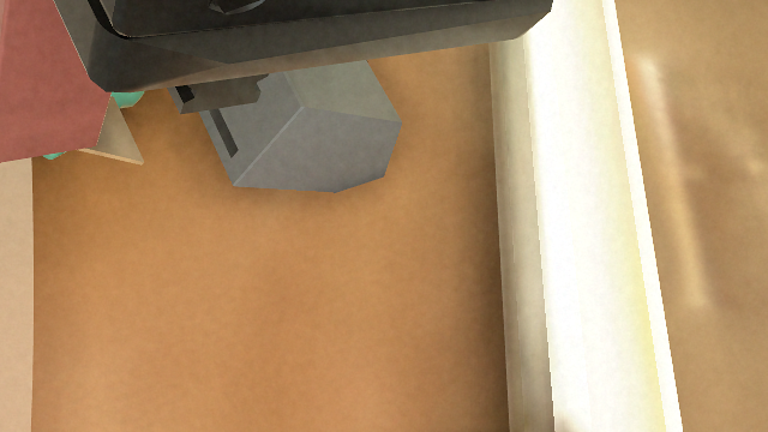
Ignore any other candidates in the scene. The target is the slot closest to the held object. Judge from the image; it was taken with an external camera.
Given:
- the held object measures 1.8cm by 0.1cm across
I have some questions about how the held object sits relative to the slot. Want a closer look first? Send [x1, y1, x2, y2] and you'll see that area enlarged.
[50, 40, 290, 280]
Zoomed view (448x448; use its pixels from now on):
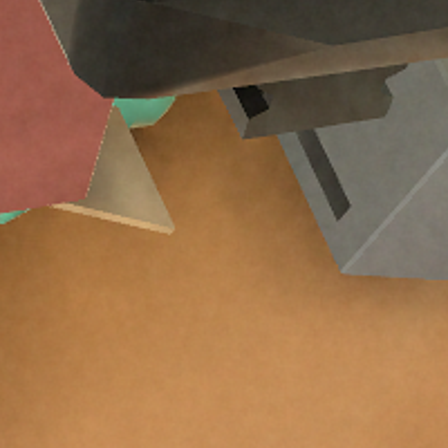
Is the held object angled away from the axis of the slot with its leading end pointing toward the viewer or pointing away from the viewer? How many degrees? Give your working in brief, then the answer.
If it were straight, the held object would be seen about 57° from end-on
It's seen about 46° from end-on
Its tail end leans 57 - 46 = 11° toward the viewer, so its leading end points away from the viewer
Answer: Away, 11 degrees
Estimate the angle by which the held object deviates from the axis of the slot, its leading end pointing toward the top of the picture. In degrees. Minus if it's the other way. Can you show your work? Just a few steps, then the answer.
Leading end at (143,169)
10 mm back along its center line: (77,151)
If it were straight, that would be at (64,161)
The difference has a component of 11.2 px toward the top of the picture
At about 9.12 px/mm, that's 11.2 / 9.12 = 1.2 mm
Its tail end leans asin(1.2 / 10) = 7° that way, so its leading end points toward the bottom of the picture
Answer: -7
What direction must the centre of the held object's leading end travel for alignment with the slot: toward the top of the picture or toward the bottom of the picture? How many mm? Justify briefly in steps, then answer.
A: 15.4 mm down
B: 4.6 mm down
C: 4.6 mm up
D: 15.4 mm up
Leading end at (143,169), slot at (314,151)
Gap along the axis ≈ 22.7 mm
Pushed straight in, it lands at (301,187)
Its miss has a component of 37.2 px toward the bottom of the picture
Scale that way ≈ 8.02 px/mm
Offset = 37.2 / 8.02 = 4.6 mm
Answer: C
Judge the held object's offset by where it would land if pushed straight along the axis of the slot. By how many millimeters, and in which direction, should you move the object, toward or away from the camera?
1.8 mm toward the camera
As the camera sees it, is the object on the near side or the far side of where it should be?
the far side
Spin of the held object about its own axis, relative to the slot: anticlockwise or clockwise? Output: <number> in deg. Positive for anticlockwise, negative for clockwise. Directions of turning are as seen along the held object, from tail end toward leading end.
0
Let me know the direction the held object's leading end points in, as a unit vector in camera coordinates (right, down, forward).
[0.47, 0.11, 0.88]
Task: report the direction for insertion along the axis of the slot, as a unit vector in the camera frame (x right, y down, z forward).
[0.65, 0.02, 0.76]
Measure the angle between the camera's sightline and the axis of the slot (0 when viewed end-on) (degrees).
52 degrees
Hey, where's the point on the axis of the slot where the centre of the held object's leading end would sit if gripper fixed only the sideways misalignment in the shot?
(156,130)
